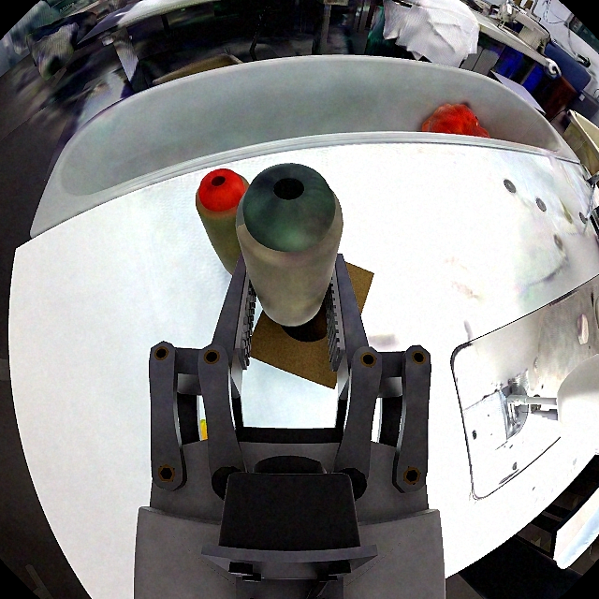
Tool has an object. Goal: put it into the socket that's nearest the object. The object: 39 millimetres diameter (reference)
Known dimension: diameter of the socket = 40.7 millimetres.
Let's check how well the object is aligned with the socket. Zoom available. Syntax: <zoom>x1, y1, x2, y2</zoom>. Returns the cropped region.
<zoom>130, 120, 380, 370</zoom>
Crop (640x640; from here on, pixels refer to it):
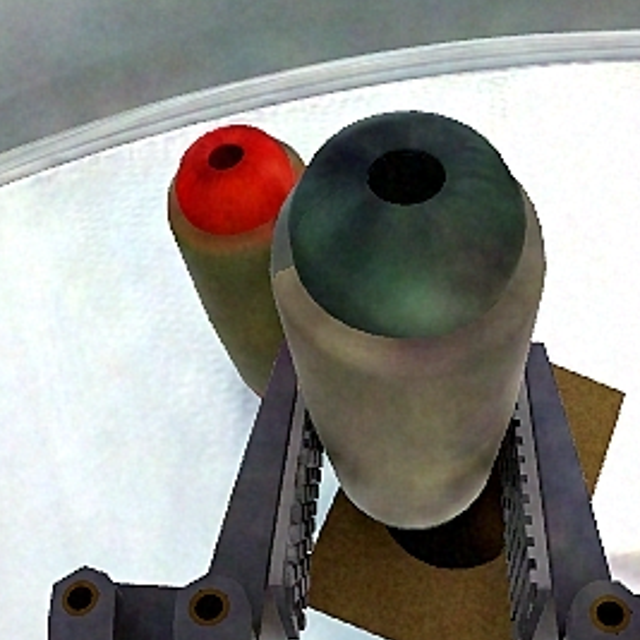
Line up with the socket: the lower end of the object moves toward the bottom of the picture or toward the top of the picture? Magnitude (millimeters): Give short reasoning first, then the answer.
Lower end at (413, 456), socket at (456, 491)
Gap along the axis ≈ 6.4 mm
Pushed straight in, it lands at (412, 463)
Its miss has a component of 27.6 px toward the top of the picture
Scale that way ≈ 3.74 px/mm
Offset = 27.6 / 3.74 = 7.4 mm
Final answer: 7.4 mm down
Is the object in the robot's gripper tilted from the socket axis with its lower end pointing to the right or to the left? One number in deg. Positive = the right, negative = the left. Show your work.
Lower end at (413, 456)
50 mm back along its center line: (411, 389)
If it were straight, that would be at (418, 388)
The difference has a component of 7.2 px to the left
At about 5.44 px/mm, that's 7.2 / 5.44 = 1.3 mm
Its tail end leans asin(1.3 / 50) = 1° that way, so its lower end points to the right
Final answer: 1
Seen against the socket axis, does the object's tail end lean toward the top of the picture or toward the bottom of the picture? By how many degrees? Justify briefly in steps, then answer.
Lower end at (413, 456)
50 mm back along its center line: (411, 389)
If it were straight, that would be at (418, 388)
The difference has a component of 1.3 px toward the bottom of the picture
At about 5.1 px/mm, that's 1.3 / 5.1 = 0.3 mm
Its tail end leans asin(0.3 / 50) = 0° that way
Final answer: 0°
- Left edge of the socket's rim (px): (377, 490)
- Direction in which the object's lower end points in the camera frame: [-0.02, 0.24, 0.97]
